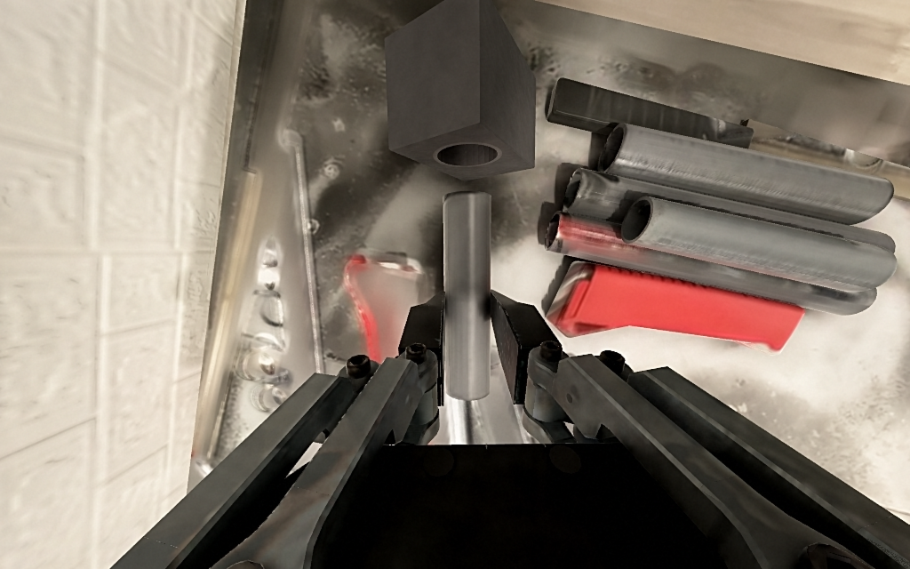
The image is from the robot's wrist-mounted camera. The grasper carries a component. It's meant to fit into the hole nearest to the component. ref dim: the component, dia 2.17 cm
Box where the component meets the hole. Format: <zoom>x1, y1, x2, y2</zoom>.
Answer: <zoom>320, 90, 620, 390</zoom>
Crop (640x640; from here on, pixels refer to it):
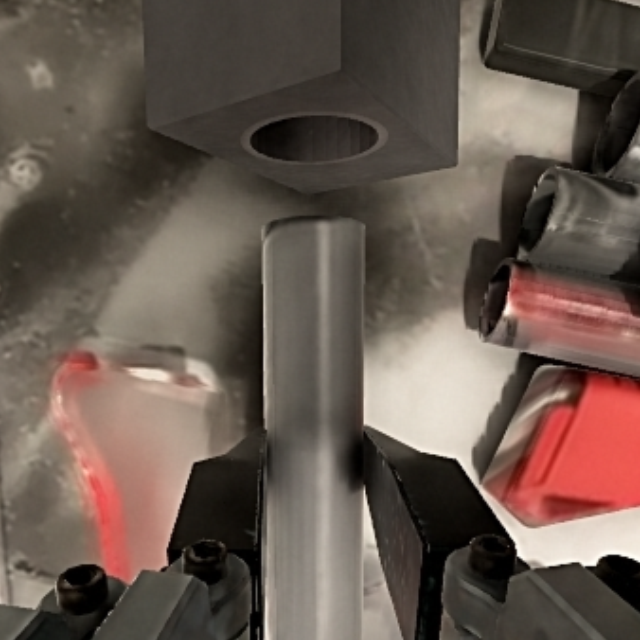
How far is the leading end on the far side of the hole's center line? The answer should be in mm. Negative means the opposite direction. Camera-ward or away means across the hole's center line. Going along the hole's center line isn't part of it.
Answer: 6.2
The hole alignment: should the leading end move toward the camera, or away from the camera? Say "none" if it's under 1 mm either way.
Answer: toward
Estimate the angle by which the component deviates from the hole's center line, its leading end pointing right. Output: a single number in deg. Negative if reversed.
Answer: 0
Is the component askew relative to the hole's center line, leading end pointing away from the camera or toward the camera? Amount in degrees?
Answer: 1 degree away
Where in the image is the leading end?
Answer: [313, 228]
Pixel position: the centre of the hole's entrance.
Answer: [313, 141]
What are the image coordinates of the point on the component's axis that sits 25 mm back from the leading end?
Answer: [313, 345]
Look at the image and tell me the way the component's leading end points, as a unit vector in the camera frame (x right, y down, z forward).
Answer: [-0.01, -1.00, -0.09]
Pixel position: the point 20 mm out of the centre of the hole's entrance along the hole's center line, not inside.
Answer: [314, 243]
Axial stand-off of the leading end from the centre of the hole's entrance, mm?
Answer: 15.7 mm
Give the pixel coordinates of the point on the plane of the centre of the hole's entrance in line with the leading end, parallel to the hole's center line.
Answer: [312, 151]
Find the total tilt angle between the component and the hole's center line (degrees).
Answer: 2
